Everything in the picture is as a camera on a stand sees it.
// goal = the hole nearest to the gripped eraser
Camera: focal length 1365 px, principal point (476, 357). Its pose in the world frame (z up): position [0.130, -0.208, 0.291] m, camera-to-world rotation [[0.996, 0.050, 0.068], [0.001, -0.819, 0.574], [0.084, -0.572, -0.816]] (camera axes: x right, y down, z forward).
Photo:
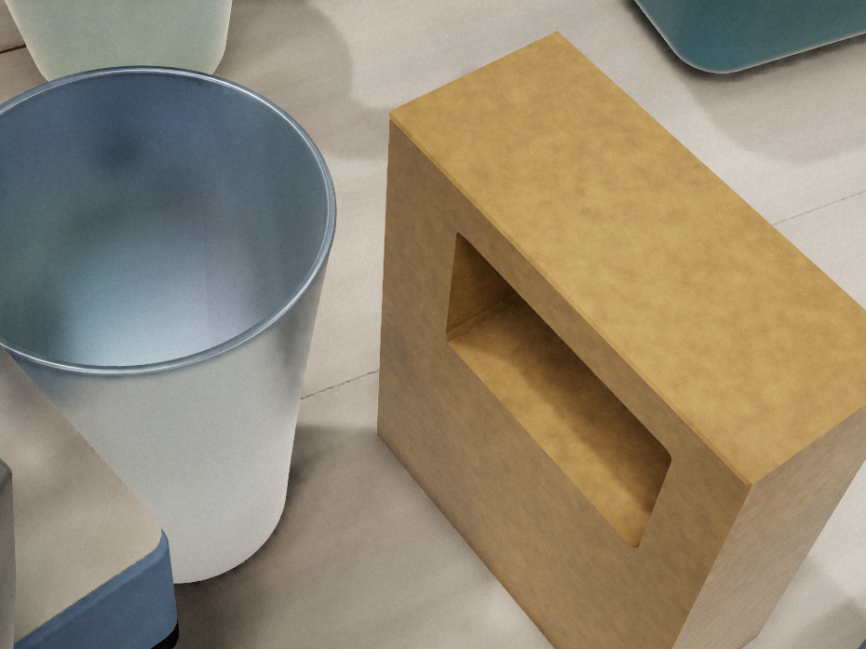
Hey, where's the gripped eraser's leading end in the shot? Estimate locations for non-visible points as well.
(85, 480)
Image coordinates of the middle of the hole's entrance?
(547, 392)
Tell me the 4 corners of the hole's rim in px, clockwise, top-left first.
(456, 228), (673, 456), (636, 552), (445, 339)
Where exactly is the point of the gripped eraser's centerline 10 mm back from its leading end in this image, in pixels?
(30, 513)
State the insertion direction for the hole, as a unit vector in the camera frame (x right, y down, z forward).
[0.79, -0.46, 0.41]
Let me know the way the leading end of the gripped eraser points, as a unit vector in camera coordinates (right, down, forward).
[0.72, -0.48, 0.50]
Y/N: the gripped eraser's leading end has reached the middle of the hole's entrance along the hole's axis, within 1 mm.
no
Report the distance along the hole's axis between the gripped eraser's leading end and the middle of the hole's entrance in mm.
79 mm
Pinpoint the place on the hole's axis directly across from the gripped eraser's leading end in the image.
(171, 623)
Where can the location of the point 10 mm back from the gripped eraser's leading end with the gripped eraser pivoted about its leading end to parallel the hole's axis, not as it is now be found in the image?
(28, 512)
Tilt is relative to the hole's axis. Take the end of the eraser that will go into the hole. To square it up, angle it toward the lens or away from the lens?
Toward the lens
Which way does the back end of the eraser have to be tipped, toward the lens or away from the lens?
Away from the lens
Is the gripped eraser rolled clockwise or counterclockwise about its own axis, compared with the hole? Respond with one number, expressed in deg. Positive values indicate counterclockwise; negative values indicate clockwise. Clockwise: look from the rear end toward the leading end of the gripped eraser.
2
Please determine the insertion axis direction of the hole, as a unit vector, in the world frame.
[0.79, 0.61, 0.00]
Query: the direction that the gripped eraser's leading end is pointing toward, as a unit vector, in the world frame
[0.73, 0.68, -0.07]
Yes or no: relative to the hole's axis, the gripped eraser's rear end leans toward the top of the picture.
no
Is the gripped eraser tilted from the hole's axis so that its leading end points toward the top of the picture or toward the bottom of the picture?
up
